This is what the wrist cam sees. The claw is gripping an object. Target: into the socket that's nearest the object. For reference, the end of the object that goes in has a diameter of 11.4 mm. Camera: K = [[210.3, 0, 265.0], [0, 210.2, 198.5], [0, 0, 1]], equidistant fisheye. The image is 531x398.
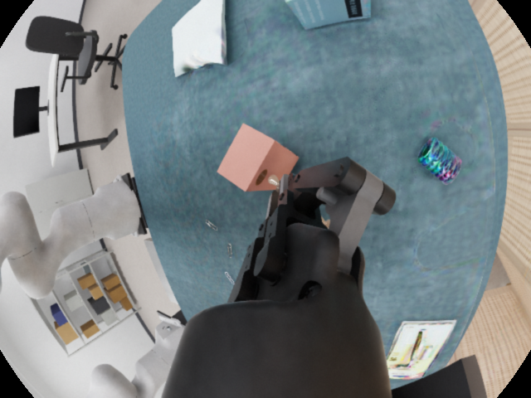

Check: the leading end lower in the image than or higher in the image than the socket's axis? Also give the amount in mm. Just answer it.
Higher, 4.2 mm
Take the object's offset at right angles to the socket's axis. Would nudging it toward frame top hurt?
Yes
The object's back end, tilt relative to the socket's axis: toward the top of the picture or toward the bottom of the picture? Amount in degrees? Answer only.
Down, 6 degrees
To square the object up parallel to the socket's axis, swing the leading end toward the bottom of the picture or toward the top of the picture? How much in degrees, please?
Down, 6 degrees
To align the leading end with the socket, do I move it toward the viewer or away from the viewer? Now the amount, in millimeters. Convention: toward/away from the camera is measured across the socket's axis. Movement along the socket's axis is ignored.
Unclear from this view: probably between 0.0 mm and 11.0 mm away. I'd look again from closer, or from another side.
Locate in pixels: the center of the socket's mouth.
(261, 177)
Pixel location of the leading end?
(270, 177)
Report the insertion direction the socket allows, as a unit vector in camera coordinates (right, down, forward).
[-0.80, -0.55, 0.26]
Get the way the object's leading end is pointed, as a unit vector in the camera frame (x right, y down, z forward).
[-0.72, -0.62, 0.32]
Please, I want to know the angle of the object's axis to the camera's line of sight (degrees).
69 degrees
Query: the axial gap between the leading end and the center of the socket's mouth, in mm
7.1 mm
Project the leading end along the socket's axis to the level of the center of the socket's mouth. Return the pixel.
(263, 173)
